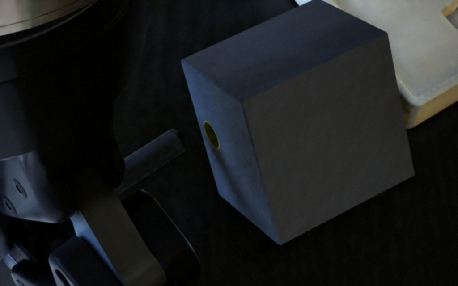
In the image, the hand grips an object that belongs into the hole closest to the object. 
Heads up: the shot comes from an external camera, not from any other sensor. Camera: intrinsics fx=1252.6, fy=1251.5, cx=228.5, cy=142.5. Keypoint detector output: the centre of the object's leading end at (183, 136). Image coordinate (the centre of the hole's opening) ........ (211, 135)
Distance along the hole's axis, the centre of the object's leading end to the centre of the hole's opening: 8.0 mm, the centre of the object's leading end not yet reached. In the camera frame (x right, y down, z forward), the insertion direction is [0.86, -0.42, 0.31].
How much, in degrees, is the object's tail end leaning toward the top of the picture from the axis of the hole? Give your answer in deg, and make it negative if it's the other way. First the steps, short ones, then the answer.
Leading end at (183, 136)
10 mm back along its center line: (159, 151)
If it were straight, that would be at (156, 149)
The difference has a component of 3.5 px toward the bottom of the picture
At about 3.12 px/mm, that's 3.5 / 3.12 = 1.1 mm
Its tail end leans asin(1.1 / 10) = 6° that way, so its leading end points toward the top of the picture
Answer: -6
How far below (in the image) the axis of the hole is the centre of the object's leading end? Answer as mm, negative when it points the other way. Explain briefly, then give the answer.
Leading end at (183, 136), hole at (211, 135)
Gap along the axis ≈ 8.0 mm
Pushed straight in, it lands at (204, 126)
Its miss has a component of 10.9 px toward the top of the picture
Scale that way ≈ 3.08 px/mm
Offset = 10.9 / 3.08 = 3.5 mm
Answer: -3.5
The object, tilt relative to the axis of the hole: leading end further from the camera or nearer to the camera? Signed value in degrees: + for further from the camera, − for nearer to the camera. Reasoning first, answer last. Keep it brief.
If it were straight, the object would be seen about 74° from end-on
It's seen about 64° from end-on
Its tail end leans 74 - 64 = 10° nearer to the camera, so its leading end points further from the camera
Answer: 10
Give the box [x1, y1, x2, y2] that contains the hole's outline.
[204, 122, 218, 148]
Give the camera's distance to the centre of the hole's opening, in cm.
40.6 cm
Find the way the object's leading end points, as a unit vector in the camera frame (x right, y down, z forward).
[0.74, -0.49, 0.47]
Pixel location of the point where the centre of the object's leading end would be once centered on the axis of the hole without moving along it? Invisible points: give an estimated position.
(190, 145)
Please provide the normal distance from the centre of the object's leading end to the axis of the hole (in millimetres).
4.3
